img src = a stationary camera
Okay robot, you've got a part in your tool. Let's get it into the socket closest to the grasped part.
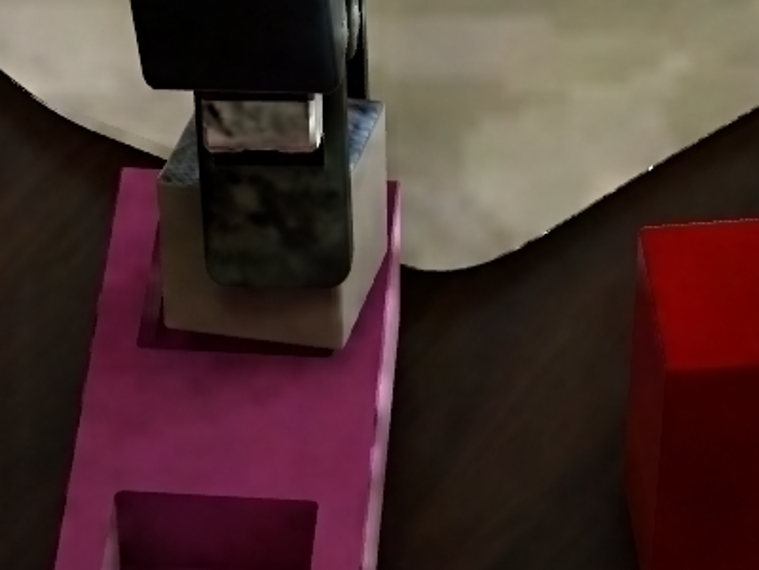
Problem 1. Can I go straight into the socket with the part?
No. Swing the part's top 10 degrees nearer to the camera, pivoting on its bottom. Turn it 10 degrees anticlockwise, as seen from its top. Move the part 5.2 mm to the left and 4.1 mm further from the camera. Then push it straight in.
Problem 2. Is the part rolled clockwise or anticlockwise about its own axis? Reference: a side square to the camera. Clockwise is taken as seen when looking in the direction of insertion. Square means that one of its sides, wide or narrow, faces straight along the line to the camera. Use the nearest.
Clockwise
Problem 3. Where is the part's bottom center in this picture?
(277, 289)
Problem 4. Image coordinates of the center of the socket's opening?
(243, 285)
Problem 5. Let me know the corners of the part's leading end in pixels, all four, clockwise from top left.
(213, 229), (388, 250), (345, 353), (163, 330)
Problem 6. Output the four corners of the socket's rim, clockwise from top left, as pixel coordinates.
(157, 215), (348, 225), (334, 358), (136, 347)
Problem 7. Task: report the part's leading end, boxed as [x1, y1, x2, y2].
[163, 229, 388, 353]
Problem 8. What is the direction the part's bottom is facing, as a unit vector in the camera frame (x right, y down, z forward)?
[0.03, 0.82, 0.57]
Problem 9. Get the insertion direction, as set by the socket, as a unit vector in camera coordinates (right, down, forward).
[0.00, 0.71, 0.70]
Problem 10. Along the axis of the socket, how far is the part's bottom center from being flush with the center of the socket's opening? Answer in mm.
3.1 mm
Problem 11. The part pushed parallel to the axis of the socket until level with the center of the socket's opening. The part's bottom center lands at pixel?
(278, 303)
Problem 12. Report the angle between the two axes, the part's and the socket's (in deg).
10 degrees
